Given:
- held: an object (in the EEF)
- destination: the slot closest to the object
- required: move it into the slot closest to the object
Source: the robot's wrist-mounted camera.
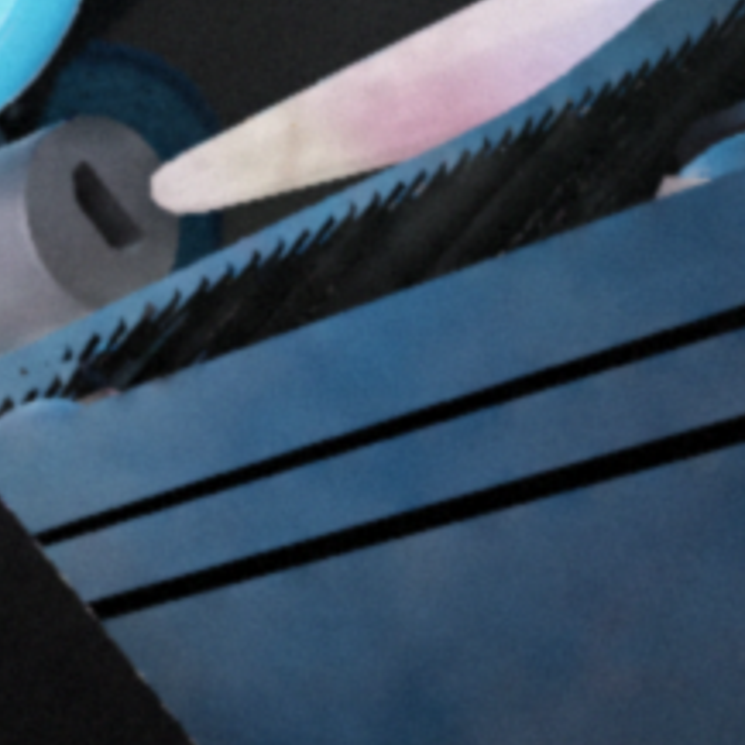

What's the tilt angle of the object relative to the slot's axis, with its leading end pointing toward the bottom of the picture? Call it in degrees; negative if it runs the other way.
-1
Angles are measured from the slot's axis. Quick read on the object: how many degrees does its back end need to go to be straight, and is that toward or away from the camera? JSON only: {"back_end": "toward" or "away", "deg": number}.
{"back_end": "away", "deg": 2}
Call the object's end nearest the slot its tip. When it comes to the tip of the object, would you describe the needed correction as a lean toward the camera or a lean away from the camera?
Toward
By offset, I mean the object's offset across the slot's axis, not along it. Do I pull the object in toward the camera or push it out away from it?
Pull it in toward the camera, 2.9 mm.
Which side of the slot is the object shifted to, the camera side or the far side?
The far side, 2.9 mm.
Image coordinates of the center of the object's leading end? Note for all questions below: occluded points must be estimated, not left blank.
(158, 198)
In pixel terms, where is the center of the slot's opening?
(104, 211)
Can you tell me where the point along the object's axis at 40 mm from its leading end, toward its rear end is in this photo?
(561, 43)
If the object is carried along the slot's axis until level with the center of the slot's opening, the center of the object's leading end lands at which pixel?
(135, 207)
